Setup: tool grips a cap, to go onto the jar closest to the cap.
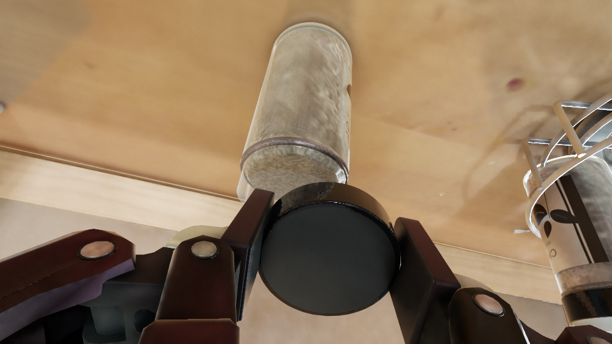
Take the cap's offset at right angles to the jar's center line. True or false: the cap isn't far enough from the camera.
True

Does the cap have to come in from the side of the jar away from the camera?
No

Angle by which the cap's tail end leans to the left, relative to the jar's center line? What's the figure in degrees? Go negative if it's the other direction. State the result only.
0

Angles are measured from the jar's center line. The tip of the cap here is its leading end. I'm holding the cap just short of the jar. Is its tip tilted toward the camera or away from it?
Away from the camera.

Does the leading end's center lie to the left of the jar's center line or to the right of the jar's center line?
Right

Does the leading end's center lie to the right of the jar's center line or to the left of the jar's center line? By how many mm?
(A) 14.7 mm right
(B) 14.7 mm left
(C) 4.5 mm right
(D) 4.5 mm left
A

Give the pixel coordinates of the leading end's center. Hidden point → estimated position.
(327, 240)

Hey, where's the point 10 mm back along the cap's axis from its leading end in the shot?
(327, 259)

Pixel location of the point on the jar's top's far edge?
(290, 223)

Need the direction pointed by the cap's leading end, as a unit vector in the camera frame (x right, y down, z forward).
[0.06, -0.40, 0.91]

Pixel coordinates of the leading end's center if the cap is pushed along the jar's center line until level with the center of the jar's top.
(329, 204)
